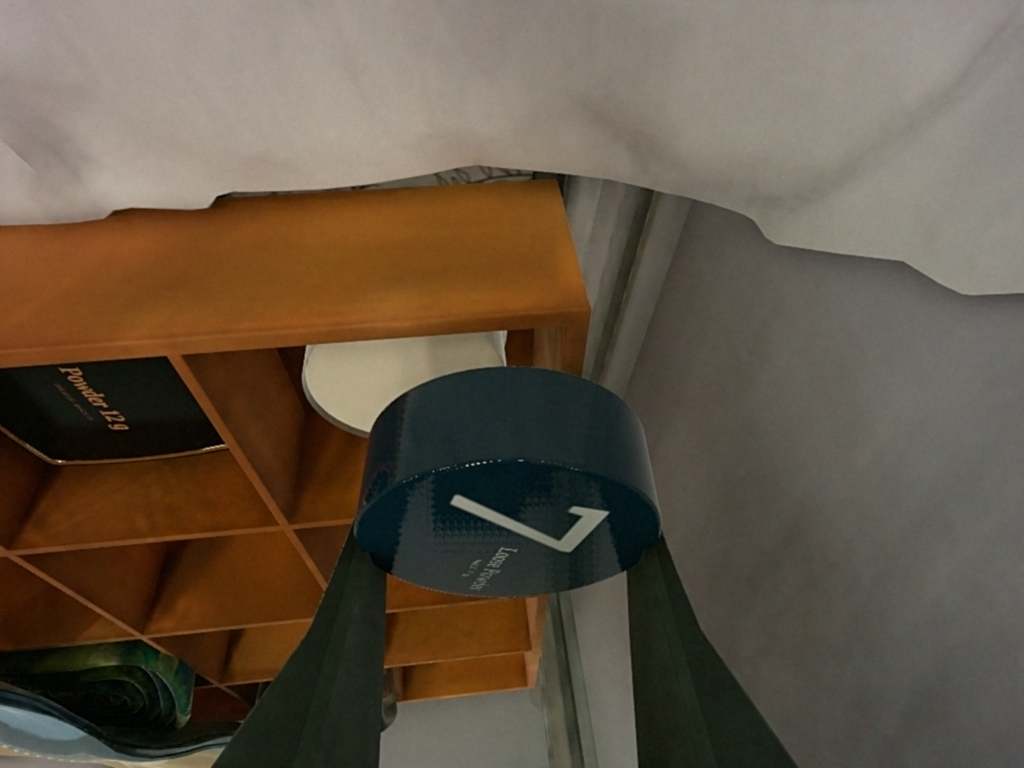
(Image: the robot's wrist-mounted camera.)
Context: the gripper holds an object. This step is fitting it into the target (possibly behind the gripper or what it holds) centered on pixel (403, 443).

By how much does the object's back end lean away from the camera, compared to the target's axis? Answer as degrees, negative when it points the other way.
-1

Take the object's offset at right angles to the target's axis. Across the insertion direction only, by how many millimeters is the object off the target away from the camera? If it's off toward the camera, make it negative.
-24.6 mm

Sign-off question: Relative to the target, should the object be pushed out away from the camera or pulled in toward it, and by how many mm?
Out away from the camera, 24.6 mm

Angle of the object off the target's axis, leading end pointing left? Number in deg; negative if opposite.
-5
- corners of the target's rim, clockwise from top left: [176, 352], [568, 324], [548, 501], [289, 525]
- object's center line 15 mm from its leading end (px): [508, 519]
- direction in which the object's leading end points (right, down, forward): [-0.02, -0.77, 0.64]
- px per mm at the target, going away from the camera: 2.1
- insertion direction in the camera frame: [-0.10, -0.78, 0.62]
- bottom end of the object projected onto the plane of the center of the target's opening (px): [498, 380]
